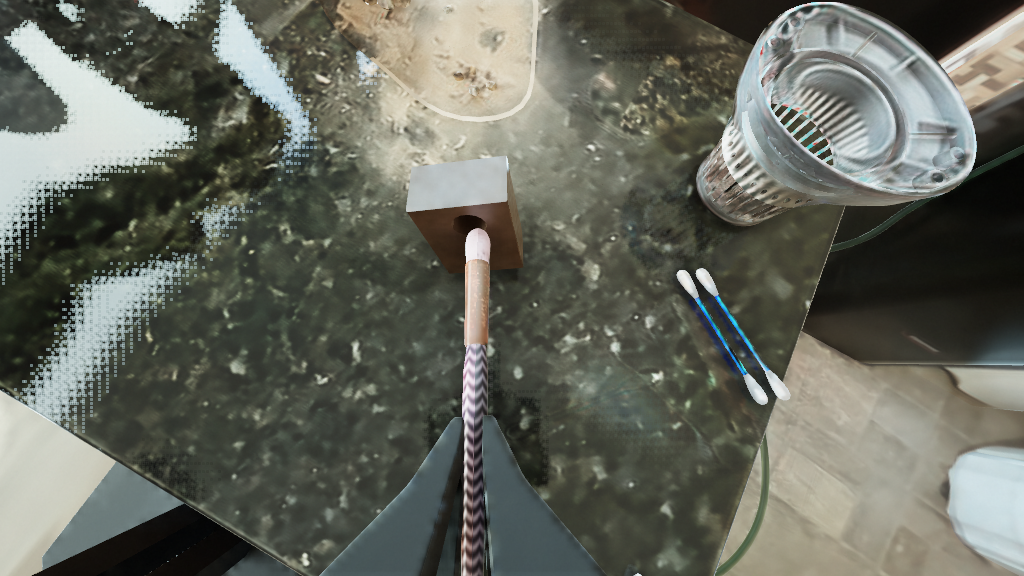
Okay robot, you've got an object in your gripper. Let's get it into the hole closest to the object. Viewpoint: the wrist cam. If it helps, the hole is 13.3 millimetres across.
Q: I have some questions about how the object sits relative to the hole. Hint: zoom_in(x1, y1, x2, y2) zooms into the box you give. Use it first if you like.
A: zoom_in(440, 200, 560, 320)
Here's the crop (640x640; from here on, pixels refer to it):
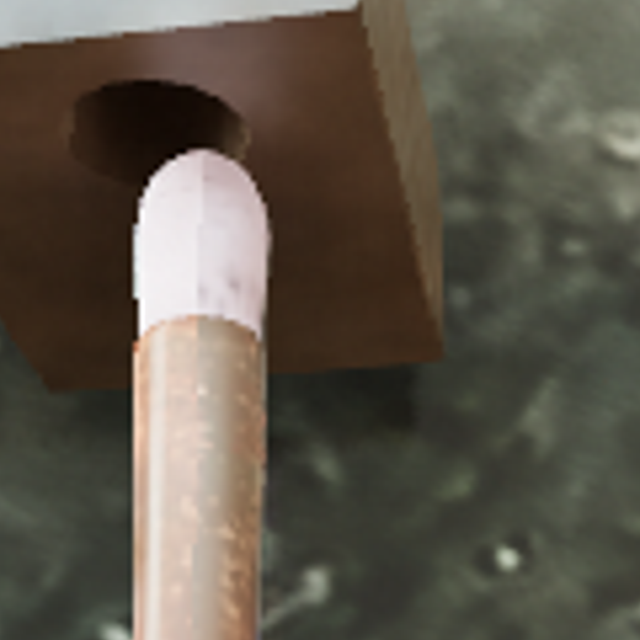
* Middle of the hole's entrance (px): x=154, y=136
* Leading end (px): x=204, y=159
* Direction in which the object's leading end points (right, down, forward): [-0.03, -0.90, 0.43]
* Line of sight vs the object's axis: 55°
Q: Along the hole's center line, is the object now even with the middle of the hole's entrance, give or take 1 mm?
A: Yes
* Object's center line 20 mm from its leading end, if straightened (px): x=197, y=404
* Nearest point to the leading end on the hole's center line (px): x=154, y=142
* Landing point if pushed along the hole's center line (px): x=204, y=153
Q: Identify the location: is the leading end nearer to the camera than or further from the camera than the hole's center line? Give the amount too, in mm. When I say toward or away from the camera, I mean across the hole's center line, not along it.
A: 1.8 mm further
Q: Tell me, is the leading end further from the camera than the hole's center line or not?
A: Yes
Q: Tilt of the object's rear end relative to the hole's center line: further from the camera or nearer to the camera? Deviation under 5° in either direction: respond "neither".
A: neither
